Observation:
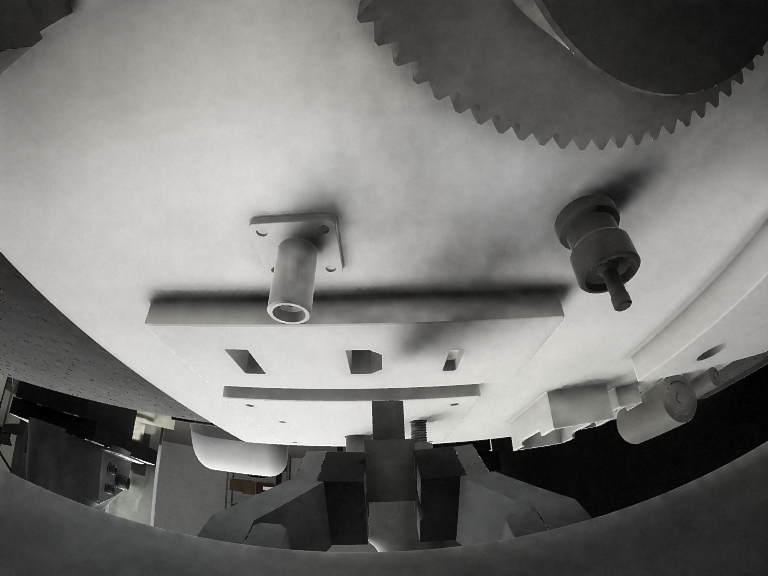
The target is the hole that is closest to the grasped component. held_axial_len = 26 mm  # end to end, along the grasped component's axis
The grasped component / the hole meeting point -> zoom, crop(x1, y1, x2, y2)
crop(250, 270, 480, 500)
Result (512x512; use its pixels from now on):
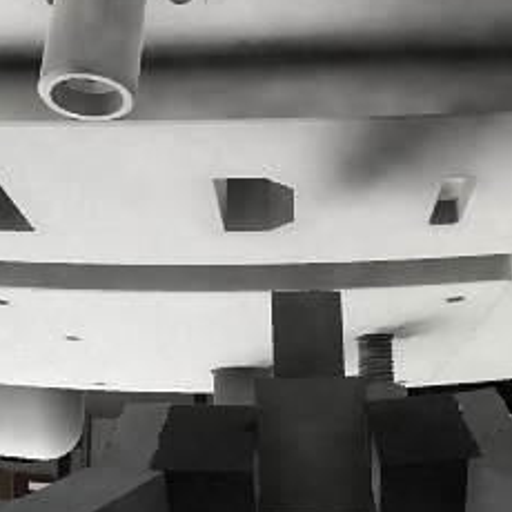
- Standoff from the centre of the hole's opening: 13.8 mm
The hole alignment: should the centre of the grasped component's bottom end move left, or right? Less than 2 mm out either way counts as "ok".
Left
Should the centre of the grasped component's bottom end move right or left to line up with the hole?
Left
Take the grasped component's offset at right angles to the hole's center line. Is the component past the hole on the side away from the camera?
No
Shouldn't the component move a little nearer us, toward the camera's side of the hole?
No
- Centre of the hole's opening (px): [256, 207]
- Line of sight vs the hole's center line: 68°
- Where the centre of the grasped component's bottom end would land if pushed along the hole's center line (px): [302, 197]
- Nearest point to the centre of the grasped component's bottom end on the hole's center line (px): [256, 306]
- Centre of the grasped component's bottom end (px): [305, 298]
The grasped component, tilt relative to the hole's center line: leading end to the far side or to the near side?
Near side
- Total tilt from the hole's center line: 10°
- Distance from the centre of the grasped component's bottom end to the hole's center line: 7.0 mm
